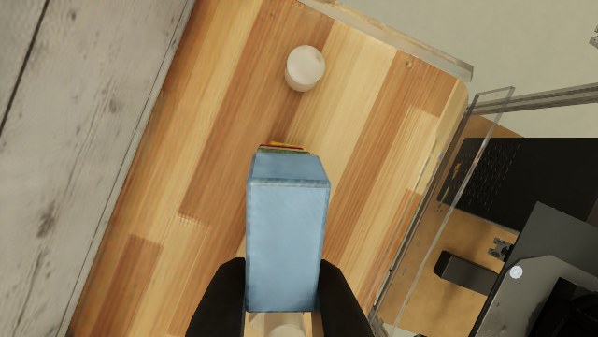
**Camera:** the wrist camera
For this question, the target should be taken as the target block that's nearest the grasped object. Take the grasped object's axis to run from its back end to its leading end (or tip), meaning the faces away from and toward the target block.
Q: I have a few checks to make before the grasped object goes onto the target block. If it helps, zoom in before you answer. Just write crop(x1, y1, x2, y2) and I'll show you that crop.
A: crop(160, 90, 390, 320)
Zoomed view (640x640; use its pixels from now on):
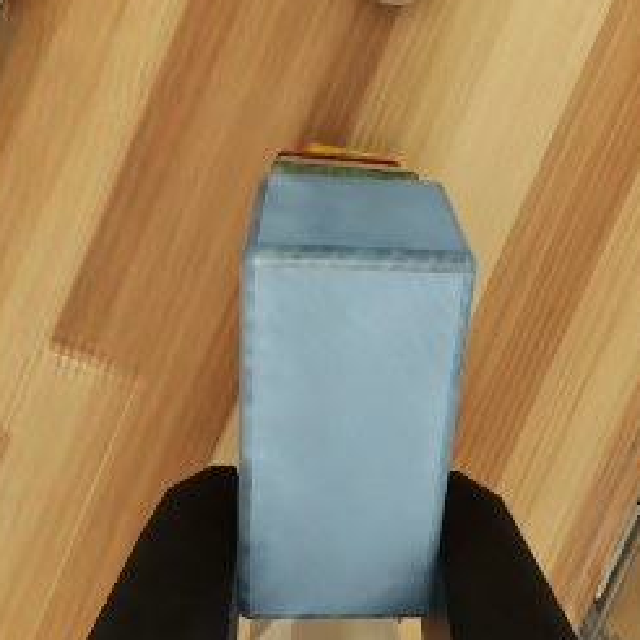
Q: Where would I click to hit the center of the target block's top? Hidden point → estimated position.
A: (334,317)
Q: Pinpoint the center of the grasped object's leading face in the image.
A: (341,343)
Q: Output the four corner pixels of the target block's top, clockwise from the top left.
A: (270,161), (422,174), (395,463), (248,457)
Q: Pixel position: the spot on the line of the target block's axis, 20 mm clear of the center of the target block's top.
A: (338,343)
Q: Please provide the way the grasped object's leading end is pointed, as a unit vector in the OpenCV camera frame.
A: [-0.08, -0.39, 0.92]
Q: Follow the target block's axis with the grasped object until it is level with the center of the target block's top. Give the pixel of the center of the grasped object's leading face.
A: (335,307)
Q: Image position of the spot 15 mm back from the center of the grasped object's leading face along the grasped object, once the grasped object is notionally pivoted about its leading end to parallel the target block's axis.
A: (345,370)
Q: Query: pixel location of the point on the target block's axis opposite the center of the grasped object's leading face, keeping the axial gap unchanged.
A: (340,355)
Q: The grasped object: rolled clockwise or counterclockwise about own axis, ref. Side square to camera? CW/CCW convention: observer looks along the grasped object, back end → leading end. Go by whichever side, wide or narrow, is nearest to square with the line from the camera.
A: Clockwise
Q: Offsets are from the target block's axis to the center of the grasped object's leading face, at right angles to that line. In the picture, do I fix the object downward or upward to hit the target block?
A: Fix it downward in the picture.
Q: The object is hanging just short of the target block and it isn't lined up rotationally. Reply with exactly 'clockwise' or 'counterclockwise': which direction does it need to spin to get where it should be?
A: clockwise
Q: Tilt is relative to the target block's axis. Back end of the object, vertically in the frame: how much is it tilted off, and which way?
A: 16°, down
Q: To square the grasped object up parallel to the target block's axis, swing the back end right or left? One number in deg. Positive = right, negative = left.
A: 1
